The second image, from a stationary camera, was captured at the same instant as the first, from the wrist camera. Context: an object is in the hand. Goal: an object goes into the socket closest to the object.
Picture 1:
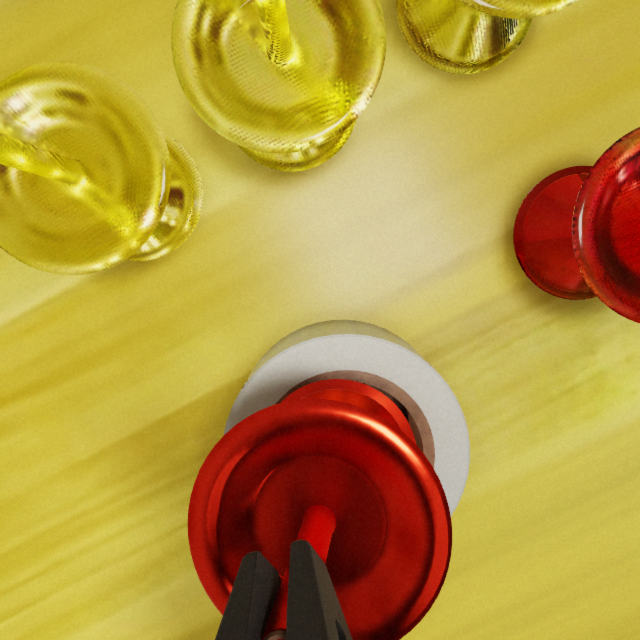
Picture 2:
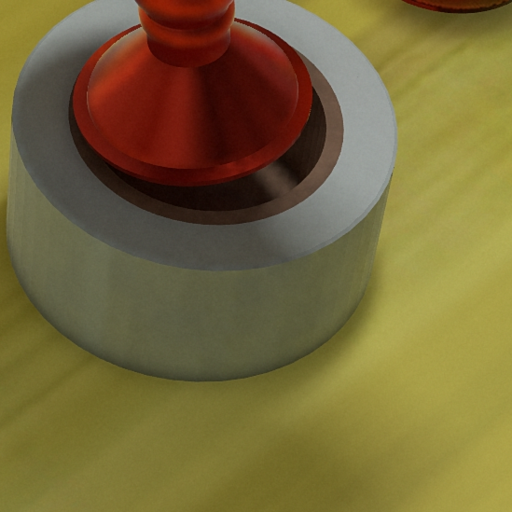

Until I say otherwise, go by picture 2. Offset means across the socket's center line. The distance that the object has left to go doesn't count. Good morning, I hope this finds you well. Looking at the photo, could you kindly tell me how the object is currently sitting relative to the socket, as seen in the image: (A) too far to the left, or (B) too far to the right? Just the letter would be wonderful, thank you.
A
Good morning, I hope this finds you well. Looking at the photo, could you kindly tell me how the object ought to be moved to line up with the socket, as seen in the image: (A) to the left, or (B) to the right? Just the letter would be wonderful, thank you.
B
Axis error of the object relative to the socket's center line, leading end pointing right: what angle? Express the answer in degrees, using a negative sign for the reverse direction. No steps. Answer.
8
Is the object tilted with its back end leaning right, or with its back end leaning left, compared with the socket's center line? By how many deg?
Left, 8 degrees
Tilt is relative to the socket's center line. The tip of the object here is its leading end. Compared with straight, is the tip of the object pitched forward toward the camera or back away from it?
The tip is pitched forward toward the camera.
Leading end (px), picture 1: (337, 456)
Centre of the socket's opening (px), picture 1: (346, 457)
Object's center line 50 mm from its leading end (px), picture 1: (325, 499)
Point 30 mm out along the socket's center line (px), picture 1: (349, 487)
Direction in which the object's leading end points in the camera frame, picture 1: [0.11, -0.03, 0.99]
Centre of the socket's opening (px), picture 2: (207, 118)
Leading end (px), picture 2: (193, 100)
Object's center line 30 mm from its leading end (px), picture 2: (187, 19)
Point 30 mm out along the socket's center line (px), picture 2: (217, 43)
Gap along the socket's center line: 5.6 mm
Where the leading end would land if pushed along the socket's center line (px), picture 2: (191, 114)
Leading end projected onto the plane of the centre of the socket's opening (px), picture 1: (337, 451)
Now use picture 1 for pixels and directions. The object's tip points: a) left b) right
b
